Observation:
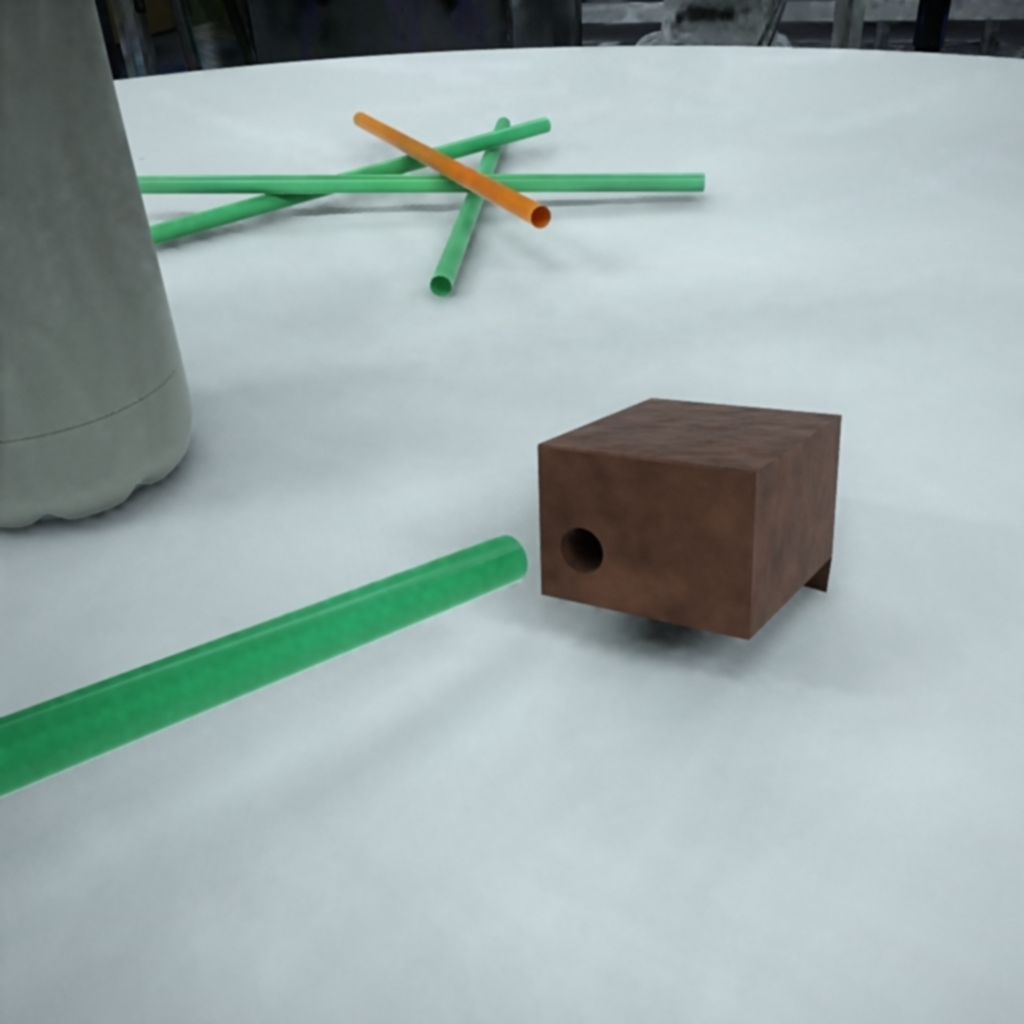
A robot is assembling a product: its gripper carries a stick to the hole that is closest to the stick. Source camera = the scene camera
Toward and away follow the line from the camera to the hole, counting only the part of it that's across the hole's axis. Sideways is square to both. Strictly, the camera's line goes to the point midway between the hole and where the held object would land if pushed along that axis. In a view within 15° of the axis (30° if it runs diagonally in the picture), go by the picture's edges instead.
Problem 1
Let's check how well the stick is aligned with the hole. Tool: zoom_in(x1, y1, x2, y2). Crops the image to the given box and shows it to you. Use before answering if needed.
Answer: zoom_in(350, 420, 670, 740)
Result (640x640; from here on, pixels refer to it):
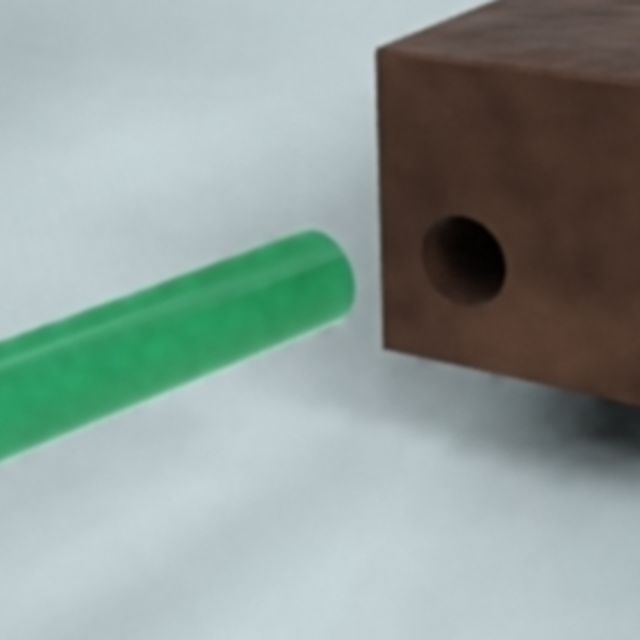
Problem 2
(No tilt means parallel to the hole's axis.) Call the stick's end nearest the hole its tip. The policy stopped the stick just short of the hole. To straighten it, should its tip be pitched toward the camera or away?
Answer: Its tip should be pitched away from the camera.
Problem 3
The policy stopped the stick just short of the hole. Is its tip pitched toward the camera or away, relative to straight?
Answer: Its tip is pitched toward the camera.
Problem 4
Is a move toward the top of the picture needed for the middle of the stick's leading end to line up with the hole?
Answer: No
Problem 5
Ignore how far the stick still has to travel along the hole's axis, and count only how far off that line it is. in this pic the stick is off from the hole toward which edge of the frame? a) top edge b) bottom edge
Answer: a
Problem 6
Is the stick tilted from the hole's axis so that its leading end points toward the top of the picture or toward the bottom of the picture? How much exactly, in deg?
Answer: 6 degrees down
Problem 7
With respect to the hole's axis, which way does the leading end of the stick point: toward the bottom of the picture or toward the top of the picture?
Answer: Down
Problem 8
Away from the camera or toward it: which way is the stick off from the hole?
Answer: toward
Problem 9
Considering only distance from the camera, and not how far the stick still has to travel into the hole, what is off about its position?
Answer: It is too close to the camera
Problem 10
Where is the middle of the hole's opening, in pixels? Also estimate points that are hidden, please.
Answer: [463, 261]
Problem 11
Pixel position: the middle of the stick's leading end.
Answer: [318, 276]
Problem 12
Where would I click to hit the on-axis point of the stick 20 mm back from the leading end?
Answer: [130, 351]
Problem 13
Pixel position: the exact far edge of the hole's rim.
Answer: [429, 280]
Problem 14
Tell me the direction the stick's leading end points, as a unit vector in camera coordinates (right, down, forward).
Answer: [0.68, -0.23, 0.70]
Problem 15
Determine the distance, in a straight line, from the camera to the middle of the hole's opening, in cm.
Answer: 18.0 cm
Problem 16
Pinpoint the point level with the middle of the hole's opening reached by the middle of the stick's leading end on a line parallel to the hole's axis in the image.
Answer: [469, 193]
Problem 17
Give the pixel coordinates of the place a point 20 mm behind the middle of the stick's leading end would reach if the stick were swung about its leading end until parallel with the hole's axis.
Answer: [161, 363]
